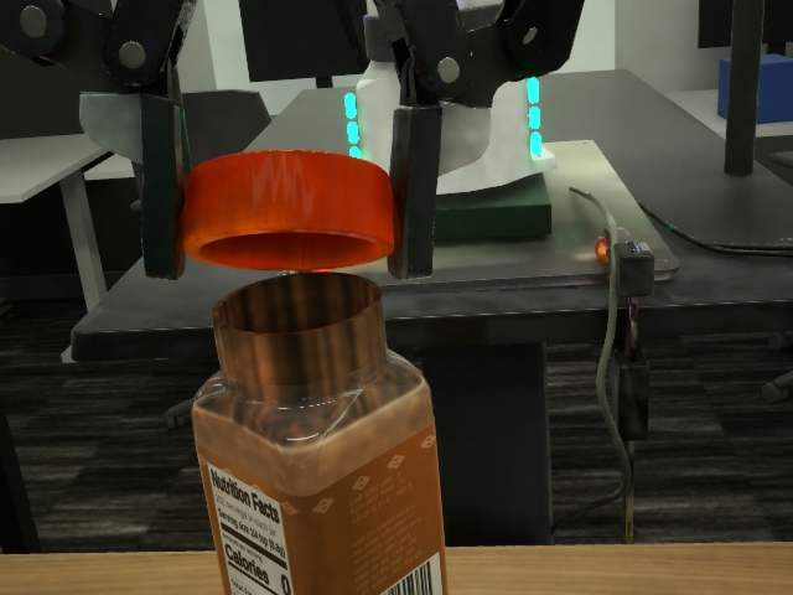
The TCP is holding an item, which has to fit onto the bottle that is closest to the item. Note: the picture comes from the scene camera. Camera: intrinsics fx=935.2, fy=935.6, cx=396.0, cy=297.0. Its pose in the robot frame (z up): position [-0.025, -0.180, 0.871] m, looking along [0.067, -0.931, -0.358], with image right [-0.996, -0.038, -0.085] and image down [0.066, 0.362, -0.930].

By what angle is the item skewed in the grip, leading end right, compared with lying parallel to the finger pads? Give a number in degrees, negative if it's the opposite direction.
0
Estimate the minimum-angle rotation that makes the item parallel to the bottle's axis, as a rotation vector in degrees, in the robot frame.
[-30, 1, 0]
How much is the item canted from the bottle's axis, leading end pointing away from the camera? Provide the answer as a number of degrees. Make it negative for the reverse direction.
-29
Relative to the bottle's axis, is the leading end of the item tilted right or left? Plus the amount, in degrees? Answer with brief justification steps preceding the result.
Leading end at (290, 252)
10 mm back along its center line: (290, 206)
If it were straight, that would be at (284, 207)
The difference has a component of 5.4 px right
At about 4.74 px/mm, that's 5.4 / 4.74 = 1.1 mm
Its top leans asin(1.1 / 10) = 6° that way, so its leading end points left
Final answer: 6 degrees left
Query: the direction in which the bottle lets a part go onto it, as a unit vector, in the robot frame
[0.00, 0.00, -1.00]
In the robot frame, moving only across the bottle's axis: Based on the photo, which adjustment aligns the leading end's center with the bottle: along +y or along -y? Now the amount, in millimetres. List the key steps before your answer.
Move right ≈ 0.0 mm, along [-0.98, -0.18, 0.00]
Move farther from the camera ≈ 0.0 mm, along [0.18, -0.98, 0.00]
y: 0.0 × -0.18 + 0.0 × -0.98 = 0.0 mm
Final answer: 0.0 mm
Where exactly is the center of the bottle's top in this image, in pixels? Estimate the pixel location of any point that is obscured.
(297, 301)
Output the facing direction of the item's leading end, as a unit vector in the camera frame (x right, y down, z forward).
[0.03, 0.99, -0.15]
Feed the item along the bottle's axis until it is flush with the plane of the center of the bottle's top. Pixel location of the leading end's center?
(297, 301)
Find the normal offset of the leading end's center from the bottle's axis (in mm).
0.1
